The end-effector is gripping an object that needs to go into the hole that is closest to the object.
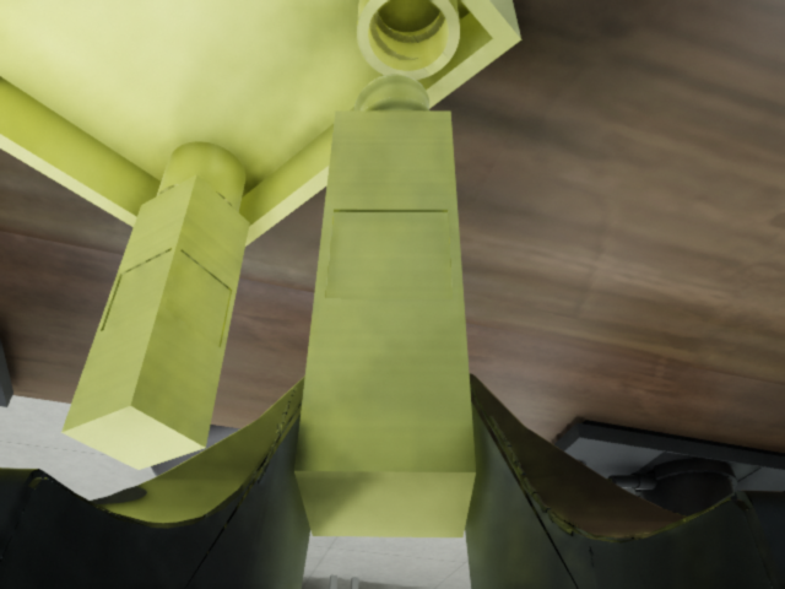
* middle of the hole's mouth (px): (408, 34)
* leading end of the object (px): (395, 102)
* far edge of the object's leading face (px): (395, 131)
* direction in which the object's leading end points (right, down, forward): [0.01, -0.77, 0.64]
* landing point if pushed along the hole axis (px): (395, 61)
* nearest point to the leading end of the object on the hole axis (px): (409, 75)
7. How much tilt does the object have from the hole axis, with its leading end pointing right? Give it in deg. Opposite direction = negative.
1
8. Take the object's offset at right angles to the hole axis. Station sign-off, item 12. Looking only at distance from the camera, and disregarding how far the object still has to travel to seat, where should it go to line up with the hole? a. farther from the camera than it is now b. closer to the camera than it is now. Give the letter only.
b
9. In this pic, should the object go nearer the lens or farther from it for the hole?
Nearer
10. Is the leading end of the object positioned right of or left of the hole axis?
left
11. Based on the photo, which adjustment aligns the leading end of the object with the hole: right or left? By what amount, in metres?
0.0043 m right
